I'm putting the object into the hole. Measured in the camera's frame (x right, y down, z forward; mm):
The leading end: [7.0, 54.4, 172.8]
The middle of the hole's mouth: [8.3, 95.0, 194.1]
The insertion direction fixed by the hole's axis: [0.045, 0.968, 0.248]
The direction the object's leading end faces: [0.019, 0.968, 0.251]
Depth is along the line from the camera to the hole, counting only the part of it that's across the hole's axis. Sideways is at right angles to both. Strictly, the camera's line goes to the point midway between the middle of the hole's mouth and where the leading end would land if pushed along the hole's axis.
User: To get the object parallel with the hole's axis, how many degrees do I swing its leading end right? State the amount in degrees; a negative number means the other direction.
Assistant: 1
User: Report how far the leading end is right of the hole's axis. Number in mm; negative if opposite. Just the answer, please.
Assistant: 0.8
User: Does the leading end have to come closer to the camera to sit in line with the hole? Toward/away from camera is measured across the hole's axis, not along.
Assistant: no
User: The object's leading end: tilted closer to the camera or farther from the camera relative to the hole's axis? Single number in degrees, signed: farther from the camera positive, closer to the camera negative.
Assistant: 0
